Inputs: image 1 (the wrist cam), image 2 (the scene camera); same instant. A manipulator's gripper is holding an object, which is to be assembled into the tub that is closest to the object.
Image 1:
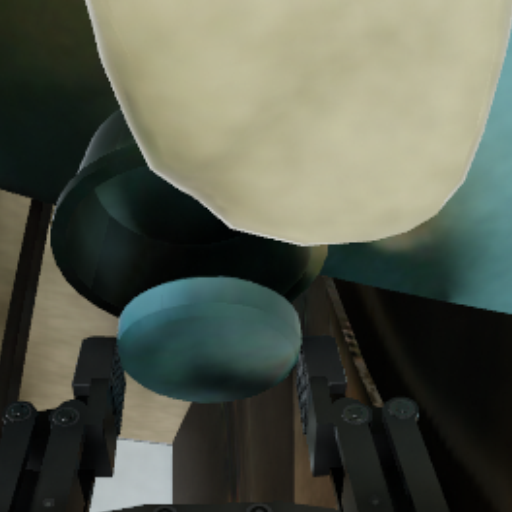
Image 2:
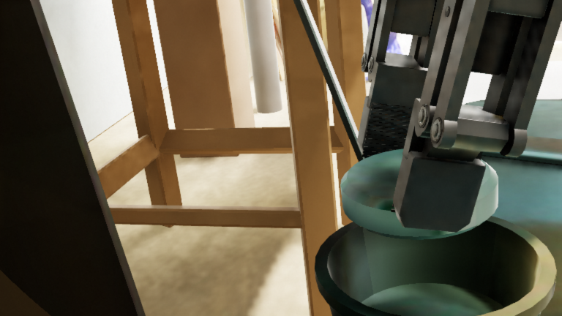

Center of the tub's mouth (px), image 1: (189, 252)
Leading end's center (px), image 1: (209, 325)
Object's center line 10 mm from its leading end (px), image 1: (209, 359)
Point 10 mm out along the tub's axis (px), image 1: (188, 282)
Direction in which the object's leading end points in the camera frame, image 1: [-0.03, -0.58, 0.81]
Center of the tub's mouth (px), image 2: (429, 257)
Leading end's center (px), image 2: (418, 206)
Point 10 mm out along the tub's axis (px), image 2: (429, 228)
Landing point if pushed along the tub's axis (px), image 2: (420, 266)
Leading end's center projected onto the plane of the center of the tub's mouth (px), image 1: (208, 262)

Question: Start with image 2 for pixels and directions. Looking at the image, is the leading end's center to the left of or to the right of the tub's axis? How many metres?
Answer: 0.0029 m left

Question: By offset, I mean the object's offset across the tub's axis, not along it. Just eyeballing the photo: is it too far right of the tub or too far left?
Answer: It's too far left.

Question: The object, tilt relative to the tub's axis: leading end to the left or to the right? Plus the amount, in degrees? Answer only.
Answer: 0.9° right

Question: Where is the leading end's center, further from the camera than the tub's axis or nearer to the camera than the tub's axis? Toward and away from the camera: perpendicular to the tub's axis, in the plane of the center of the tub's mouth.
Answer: Nearer

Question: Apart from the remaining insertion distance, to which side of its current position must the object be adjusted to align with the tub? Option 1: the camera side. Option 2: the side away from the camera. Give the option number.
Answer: 2

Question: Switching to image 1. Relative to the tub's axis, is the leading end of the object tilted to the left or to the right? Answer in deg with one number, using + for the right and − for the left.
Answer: 0.1
